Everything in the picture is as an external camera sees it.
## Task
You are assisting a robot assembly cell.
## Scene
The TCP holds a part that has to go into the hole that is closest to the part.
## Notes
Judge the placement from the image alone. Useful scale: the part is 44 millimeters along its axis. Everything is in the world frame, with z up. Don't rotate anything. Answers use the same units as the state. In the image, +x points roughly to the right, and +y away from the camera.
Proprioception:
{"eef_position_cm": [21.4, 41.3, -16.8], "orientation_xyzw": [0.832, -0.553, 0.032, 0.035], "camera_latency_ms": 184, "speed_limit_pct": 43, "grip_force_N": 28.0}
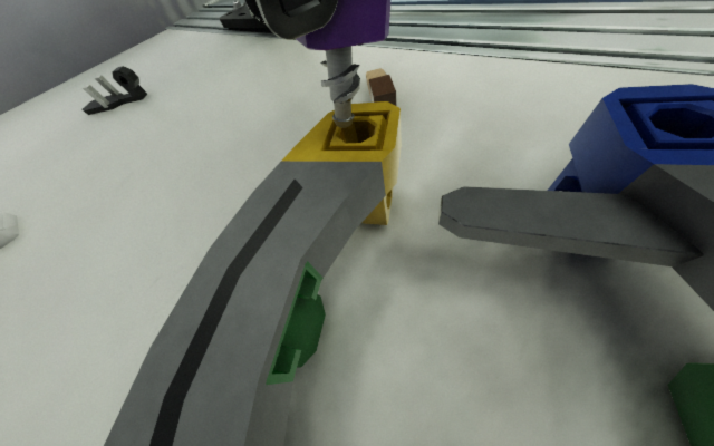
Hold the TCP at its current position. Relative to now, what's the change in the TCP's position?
[0.0, 0.0, 0.0]

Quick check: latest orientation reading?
[0.832, -0.553, 0.032, 0.035]
